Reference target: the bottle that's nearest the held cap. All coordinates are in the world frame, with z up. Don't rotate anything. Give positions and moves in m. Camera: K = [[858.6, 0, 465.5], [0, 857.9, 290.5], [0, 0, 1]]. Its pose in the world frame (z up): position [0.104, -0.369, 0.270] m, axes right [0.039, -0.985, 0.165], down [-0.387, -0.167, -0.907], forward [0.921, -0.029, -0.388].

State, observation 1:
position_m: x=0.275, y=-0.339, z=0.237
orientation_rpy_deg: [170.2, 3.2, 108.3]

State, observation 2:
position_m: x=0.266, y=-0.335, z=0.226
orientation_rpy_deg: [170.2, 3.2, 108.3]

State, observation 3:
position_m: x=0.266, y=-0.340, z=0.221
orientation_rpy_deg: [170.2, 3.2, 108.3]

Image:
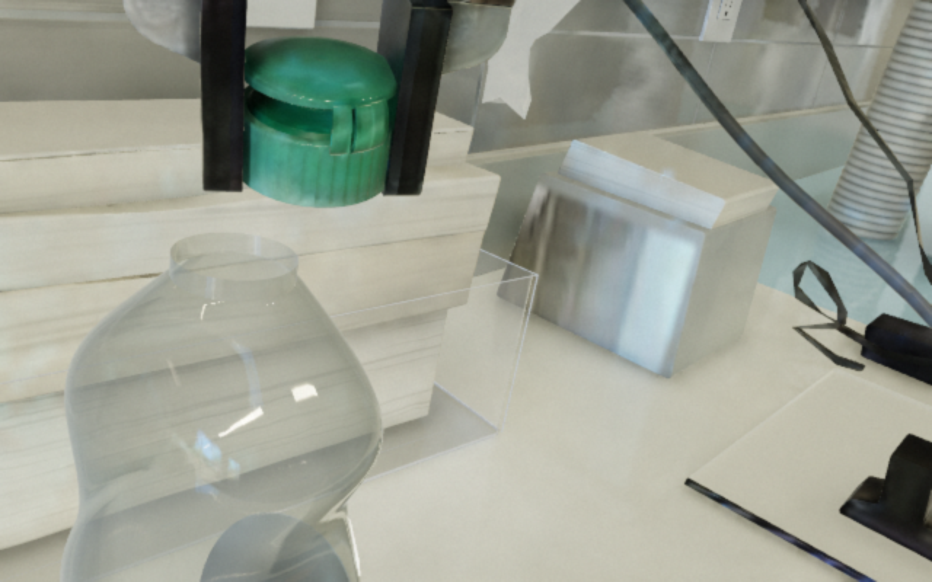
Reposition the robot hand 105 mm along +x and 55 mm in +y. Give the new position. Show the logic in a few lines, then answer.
Now at x=0.266, y=-0.340, z=0.221
Move by x=0.105, y=0.055, z=0.000
x: 0.266 + 0.105 = 0.371
y: -0.340 + 0.055 = -0.285
z: 0.221 + 0.000 = 0.221
Answer: x=0.371, y=-0.285, z=0.221
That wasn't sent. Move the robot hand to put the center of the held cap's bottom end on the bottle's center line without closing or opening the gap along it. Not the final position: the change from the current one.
x=-0.011, y=0.011, z=0.000
